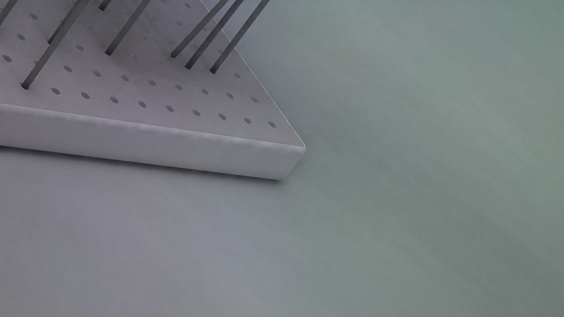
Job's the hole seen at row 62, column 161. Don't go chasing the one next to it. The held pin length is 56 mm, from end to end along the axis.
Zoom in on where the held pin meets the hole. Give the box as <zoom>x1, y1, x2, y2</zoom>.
<zoom>150, 0, 270, 120</zoom>
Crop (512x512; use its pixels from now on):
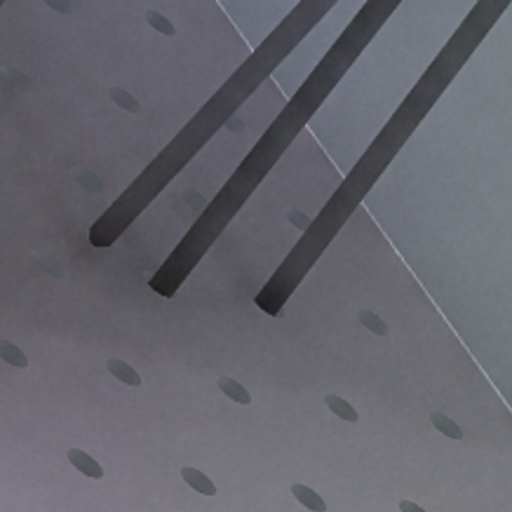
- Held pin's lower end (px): (94, 242)
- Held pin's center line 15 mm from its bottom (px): (241, 84)
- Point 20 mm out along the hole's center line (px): (229, 22)
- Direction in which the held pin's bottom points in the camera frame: [-0.62, 0.62, 0.47]
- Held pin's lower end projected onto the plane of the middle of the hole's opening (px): (89, 250)
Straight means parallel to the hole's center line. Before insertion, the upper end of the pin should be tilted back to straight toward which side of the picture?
Left
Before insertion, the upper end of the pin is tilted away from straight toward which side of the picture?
Right
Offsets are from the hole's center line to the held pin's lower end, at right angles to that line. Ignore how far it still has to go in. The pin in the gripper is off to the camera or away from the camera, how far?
Away from the camera, 5.4 mm.
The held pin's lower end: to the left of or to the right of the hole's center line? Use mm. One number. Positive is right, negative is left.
+1.4
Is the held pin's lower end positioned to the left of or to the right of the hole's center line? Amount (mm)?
1.4 mm right
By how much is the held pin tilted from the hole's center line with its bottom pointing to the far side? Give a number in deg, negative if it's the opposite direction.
+5
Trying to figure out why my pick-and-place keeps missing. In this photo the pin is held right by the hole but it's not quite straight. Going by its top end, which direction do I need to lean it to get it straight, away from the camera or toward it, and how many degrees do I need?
Away from the camera, 5°
